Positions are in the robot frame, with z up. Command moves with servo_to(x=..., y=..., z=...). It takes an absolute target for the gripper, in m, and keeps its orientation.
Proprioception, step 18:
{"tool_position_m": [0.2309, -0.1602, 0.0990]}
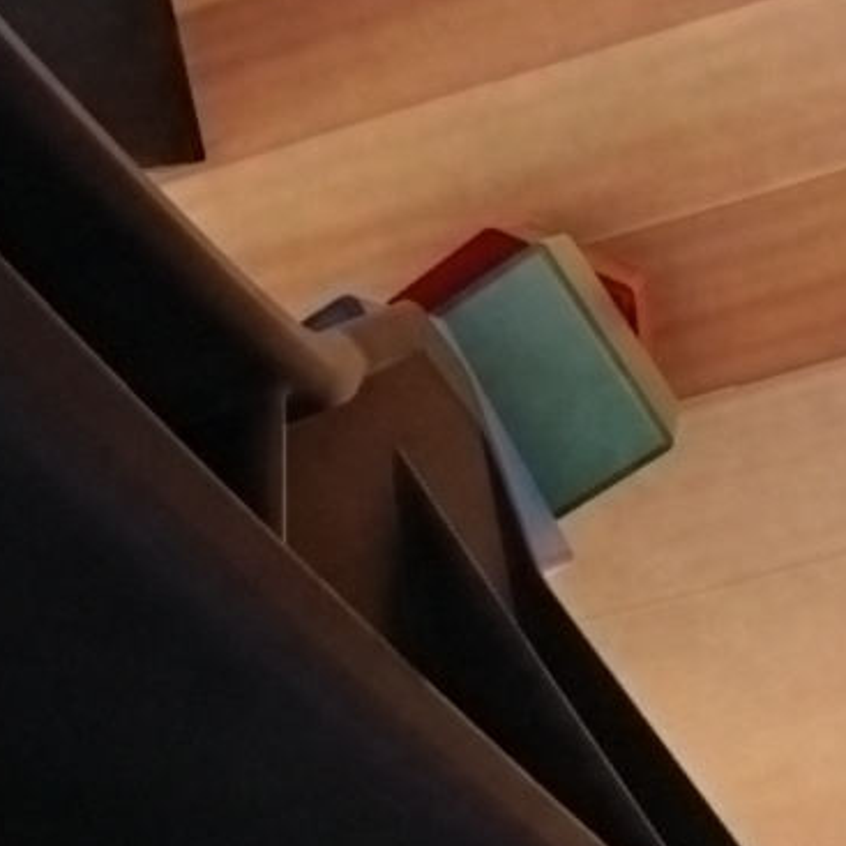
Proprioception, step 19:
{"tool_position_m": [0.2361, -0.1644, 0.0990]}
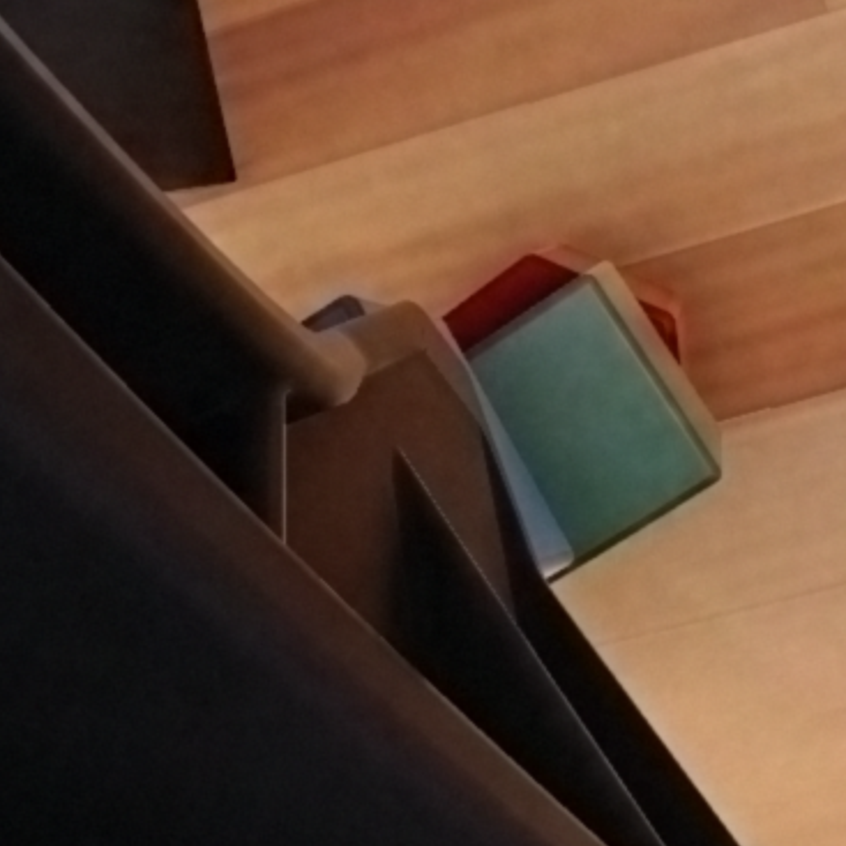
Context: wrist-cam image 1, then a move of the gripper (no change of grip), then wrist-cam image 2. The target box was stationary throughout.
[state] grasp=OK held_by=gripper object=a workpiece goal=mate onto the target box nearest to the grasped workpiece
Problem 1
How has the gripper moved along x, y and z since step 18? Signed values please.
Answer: [0.0052, -0.0042, 0.0000]

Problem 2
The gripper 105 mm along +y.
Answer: servo_to(x=0.2361, y=-0.0594, z=0.0990)
